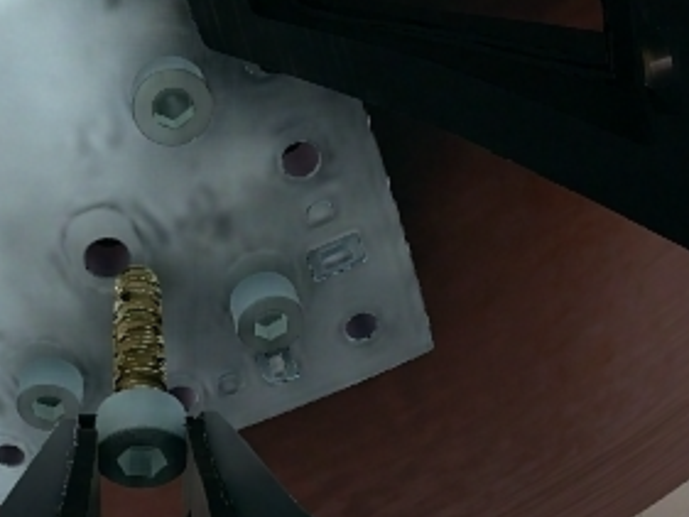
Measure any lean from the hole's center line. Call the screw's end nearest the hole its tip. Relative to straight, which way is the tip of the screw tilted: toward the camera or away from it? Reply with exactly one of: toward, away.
toward

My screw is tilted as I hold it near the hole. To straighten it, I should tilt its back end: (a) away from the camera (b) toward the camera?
b

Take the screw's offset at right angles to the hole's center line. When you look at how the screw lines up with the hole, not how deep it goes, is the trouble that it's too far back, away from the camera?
Yes

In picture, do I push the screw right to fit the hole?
No

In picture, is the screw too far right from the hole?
Yes
